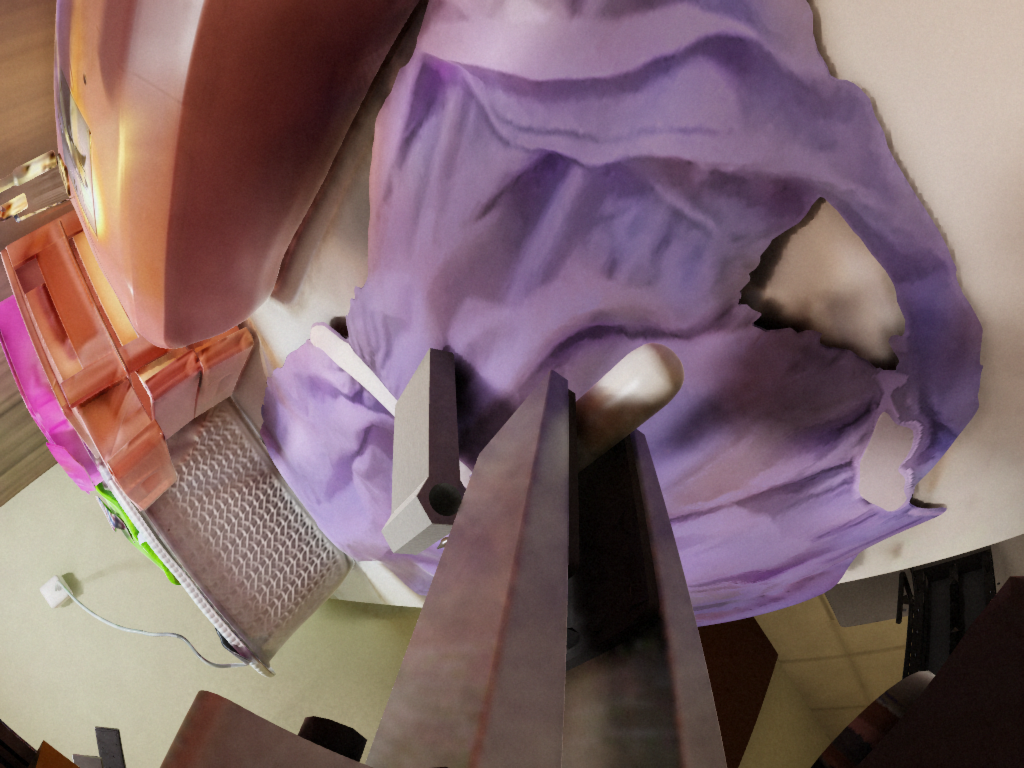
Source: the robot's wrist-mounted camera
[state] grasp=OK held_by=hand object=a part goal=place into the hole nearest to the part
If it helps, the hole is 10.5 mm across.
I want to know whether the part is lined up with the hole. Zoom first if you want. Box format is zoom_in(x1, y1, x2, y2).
zoom_in(360, 440, 570, 650)
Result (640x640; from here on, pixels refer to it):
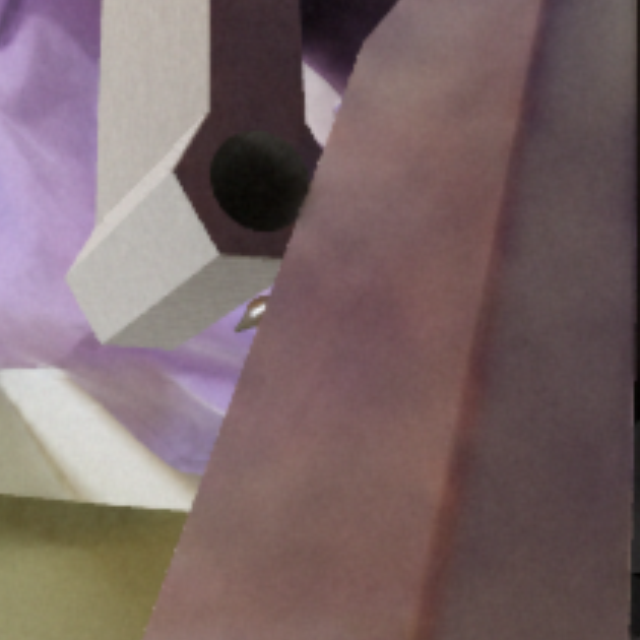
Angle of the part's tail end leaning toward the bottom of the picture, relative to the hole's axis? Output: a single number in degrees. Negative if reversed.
-7
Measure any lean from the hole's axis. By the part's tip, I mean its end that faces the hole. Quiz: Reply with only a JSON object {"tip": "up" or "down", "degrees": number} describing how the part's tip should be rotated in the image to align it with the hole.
{"tip": "up", "degrees": 7}
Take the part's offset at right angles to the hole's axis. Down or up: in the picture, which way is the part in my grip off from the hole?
down
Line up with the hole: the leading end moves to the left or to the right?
right
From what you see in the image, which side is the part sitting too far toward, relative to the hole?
The left
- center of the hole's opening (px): (260, 180)
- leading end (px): (235, 331)
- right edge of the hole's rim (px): (310, 190)
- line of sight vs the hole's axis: 28 degrees
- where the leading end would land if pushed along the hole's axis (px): (225, 337)
